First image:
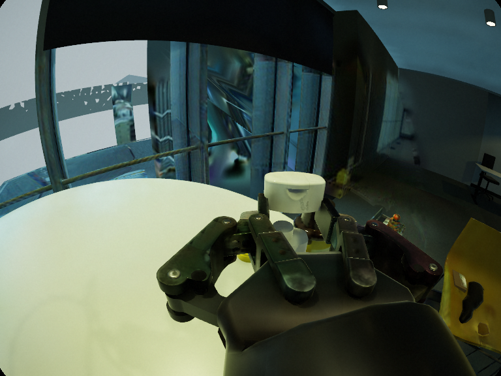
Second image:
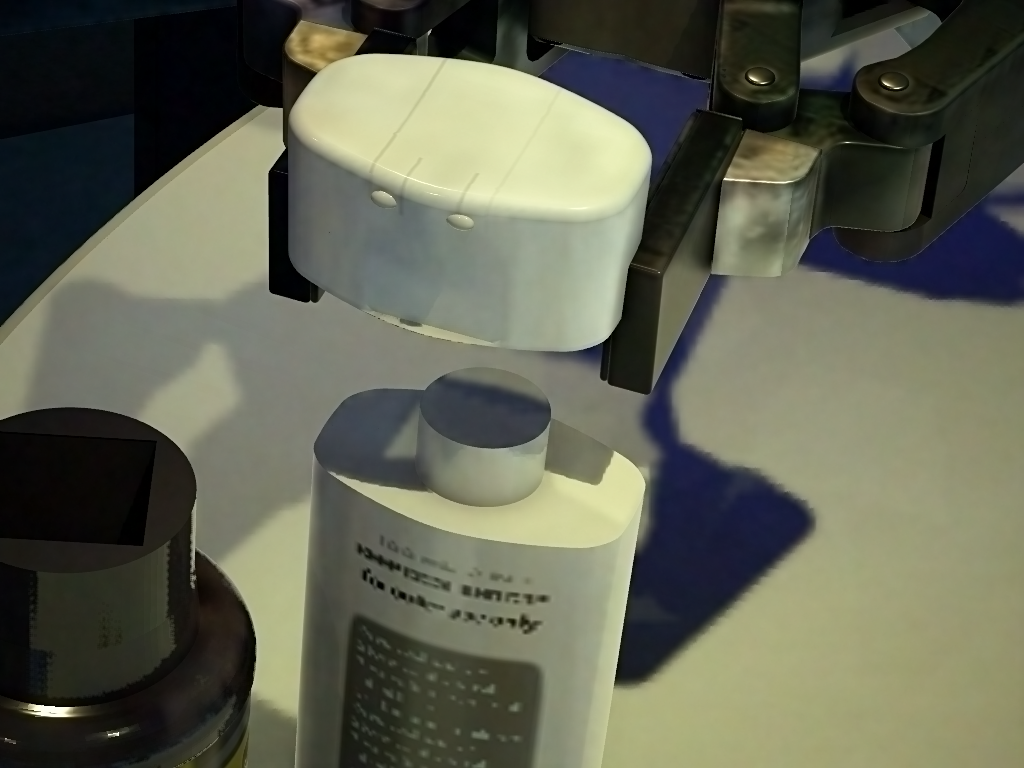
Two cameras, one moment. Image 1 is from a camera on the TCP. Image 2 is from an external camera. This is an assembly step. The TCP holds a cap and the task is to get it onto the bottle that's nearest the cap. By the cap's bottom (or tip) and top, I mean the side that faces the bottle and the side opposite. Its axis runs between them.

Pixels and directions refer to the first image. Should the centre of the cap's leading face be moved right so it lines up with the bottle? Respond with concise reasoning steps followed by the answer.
Bottom at x=292, y=204, bottle at x=283, y=226
Gap along the axis ≈ 21.1 mm
Pushed straight on, it lands at x=289, y=226
Its miss has a component of 6.8 px right
Scale that way ≈ 1.18 px/mm
Offset = 6.8 / 1.18 = 5.8 mm
Answer: no
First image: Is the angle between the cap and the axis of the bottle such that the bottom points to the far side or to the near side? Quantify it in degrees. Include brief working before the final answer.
If it were straight, the cap would be seen about 62° from end-on
It's seen about 65° from end-on
Its top leans 65 - 62 = 3° to the far side, so its bottom points to the near side
Answer: near side, 3°
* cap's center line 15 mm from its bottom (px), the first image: x=294, y=187
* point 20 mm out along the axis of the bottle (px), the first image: x=285, y=205
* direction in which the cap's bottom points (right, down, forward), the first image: [-0.02, 0.93, 0.36]
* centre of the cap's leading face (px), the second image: x=461, y=267
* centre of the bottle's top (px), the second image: x=485, y=406
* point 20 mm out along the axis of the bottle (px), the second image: x=497, y=289
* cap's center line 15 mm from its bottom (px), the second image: x=467, y=178
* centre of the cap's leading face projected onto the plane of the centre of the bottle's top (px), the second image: x=449, y=391
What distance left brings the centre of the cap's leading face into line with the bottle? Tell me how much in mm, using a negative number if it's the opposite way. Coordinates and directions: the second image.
-5.1
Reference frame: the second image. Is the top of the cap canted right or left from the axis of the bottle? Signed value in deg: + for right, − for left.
-1
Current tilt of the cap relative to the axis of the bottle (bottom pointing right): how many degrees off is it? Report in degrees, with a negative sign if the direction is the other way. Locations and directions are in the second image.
1
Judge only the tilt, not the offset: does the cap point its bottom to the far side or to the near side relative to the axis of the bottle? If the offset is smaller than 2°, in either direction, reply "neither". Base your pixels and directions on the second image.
far side
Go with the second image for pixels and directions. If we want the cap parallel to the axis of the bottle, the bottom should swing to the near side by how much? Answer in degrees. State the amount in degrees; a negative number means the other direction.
3
